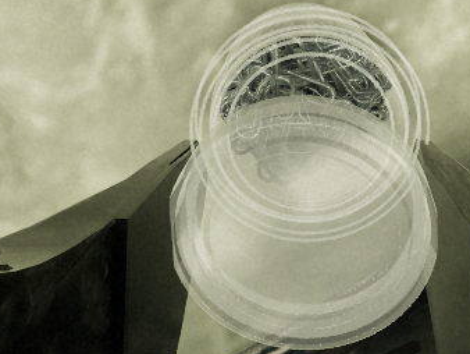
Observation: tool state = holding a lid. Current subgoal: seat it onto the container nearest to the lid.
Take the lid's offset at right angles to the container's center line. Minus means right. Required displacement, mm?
-4 mm

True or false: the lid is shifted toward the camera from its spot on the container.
False

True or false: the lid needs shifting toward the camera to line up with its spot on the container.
True

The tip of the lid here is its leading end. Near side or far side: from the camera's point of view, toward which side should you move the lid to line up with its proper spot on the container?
Near side

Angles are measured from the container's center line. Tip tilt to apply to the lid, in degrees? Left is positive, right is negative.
+6°

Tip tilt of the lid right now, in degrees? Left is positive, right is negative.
-6°

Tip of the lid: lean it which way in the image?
Left
